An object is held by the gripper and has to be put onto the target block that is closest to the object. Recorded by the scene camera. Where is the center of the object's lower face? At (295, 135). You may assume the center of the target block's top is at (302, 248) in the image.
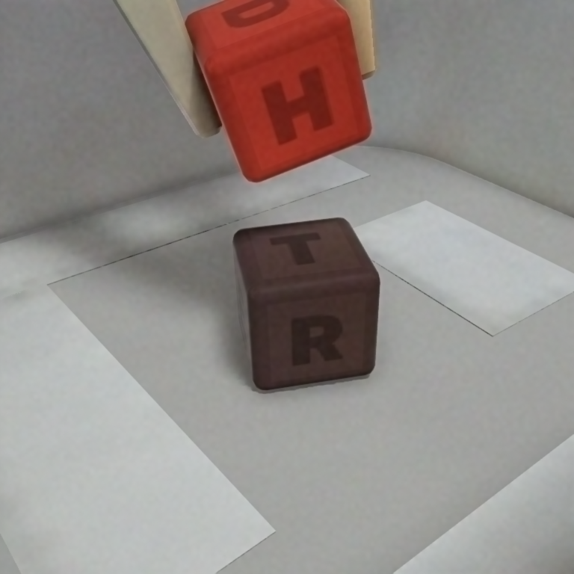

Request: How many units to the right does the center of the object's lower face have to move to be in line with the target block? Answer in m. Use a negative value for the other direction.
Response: 0.0013
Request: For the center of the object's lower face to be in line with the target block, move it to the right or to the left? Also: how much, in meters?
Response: Right, 0.0013 m
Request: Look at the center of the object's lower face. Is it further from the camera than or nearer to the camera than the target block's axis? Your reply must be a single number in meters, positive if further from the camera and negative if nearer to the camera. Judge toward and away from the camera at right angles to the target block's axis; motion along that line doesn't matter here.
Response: 0.0174
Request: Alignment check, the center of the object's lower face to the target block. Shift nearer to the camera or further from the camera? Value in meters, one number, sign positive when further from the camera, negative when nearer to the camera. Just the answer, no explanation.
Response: -0.0174
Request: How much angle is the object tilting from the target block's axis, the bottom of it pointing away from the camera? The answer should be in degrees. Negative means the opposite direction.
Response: 10
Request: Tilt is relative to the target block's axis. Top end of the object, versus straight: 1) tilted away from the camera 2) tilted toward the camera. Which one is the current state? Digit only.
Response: 2
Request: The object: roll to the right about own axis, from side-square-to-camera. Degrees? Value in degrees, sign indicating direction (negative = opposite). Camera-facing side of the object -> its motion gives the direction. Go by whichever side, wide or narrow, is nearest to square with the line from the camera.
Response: 7
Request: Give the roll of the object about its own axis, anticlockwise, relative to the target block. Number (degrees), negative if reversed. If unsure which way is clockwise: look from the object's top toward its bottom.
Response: 3
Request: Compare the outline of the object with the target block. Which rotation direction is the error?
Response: Counterclockwise
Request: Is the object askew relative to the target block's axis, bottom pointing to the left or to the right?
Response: Right
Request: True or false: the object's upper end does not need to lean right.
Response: false
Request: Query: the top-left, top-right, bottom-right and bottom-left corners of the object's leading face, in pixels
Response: (225, 129), (333, 87), (375, 141), (251, 189)
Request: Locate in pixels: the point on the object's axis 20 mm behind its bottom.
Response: (275, 66)
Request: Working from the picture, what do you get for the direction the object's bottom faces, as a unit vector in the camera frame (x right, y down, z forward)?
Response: [0.26, 0.69, 0.67]
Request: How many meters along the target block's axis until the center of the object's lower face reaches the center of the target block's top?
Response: 0.0246 m
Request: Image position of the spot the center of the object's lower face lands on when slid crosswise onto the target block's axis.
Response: (300, 161)
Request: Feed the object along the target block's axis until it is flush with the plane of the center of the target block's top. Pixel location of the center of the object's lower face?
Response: (297, 217)
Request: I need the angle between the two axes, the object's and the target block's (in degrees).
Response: 17°
